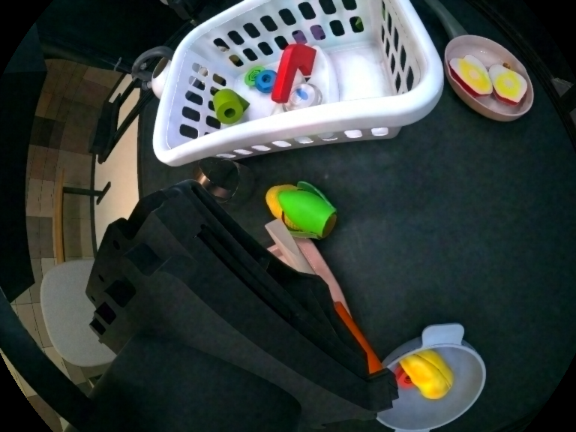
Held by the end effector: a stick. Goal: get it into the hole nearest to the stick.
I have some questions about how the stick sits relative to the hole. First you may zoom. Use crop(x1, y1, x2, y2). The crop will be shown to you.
crop(140, 90, 380, 330)
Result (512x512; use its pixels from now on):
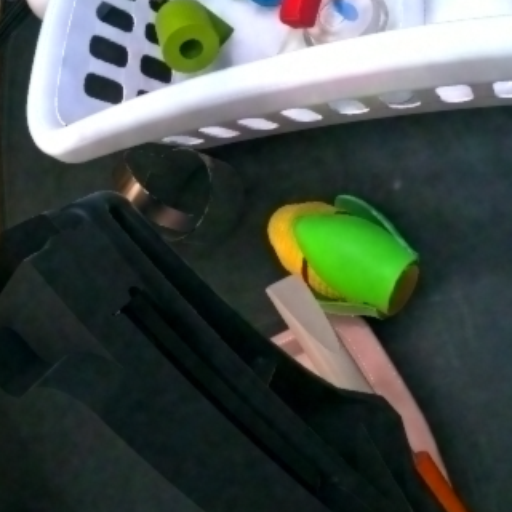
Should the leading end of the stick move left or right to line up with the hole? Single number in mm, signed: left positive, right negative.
0.3
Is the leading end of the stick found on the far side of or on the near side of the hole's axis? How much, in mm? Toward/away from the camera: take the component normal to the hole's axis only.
Far side, 2.0 mm
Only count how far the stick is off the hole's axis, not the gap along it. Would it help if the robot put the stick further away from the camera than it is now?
No
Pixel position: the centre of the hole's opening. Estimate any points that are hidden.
[191, 49]
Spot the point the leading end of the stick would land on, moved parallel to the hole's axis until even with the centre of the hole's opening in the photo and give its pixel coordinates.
[192, 51]
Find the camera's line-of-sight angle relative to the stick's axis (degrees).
79°
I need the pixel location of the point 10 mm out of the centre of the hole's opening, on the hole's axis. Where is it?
[194, 57]
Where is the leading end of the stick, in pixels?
[281, 280]
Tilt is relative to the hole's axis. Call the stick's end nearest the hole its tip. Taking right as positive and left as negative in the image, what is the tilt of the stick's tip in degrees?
-10°
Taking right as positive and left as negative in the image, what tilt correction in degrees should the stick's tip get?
10°
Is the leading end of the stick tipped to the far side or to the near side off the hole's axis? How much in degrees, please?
Near side, 18°
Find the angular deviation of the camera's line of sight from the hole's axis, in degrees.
30°
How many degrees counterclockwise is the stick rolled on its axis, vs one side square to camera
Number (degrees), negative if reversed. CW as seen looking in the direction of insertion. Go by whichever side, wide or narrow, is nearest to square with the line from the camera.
-27
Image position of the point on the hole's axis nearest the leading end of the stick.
[279, 278]
